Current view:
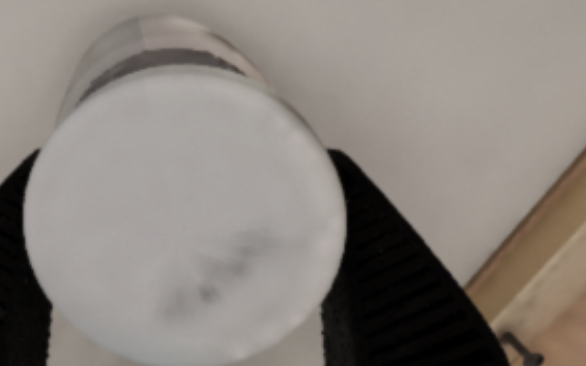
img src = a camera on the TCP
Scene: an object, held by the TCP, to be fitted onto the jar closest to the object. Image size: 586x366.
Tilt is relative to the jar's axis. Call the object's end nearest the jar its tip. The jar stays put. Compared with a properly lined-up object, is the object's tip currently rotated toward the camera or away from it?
The tip is rotated 4.8° away from the camera.

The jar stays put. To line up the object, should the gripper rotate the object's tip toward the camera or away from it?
Rotate the tip 4.8° toward the camera.

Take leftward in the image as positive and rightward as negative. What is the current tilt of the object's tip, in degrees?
-7.5°

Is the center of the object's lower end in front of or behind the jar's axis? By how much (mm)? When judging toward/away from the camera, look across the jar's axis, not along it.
Behind, 2.1 mm

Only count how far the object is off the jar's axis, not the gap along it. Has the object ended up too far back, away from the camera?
Yes
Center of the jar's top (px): (174, 171)
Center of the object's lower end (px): (182, 218)
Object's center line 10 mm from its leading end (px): (180, 239)
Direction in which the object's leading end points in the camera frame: [0.09, -0.41, 0.91]
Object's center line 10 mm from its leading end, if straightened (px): (188, 242)
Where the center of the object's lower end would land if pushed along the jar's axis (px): (174, 180)
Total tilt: 8.9°
